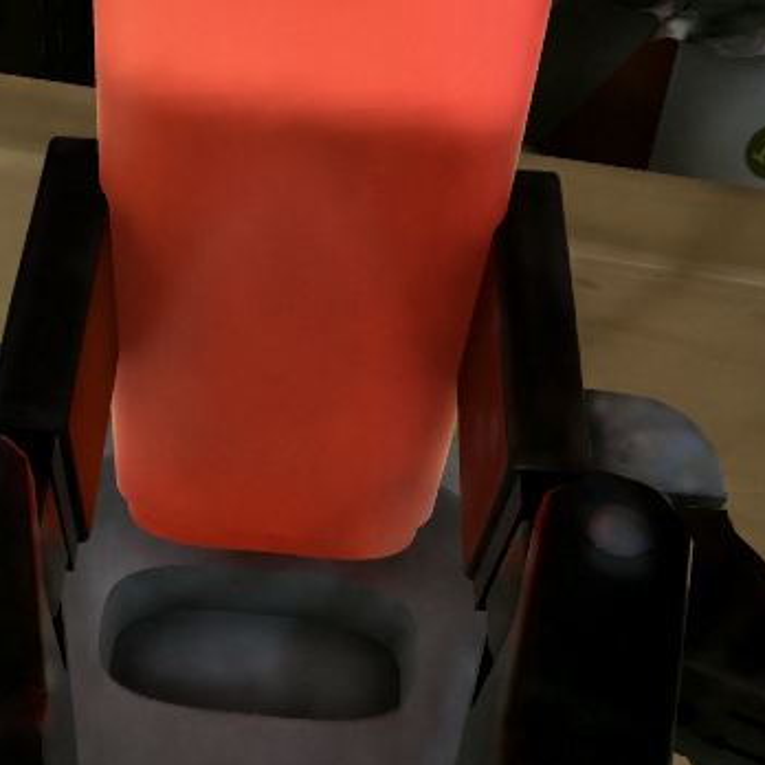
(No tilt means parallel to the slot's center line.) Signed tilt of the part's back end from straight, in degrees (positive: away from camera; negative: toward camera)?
+9°
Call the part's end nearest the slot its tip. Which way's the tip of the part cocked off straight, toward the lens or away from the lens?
Toward
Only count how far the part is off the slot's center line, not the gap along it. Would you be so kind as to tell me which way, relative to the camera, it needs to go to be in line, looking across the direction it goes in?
Toward the camera
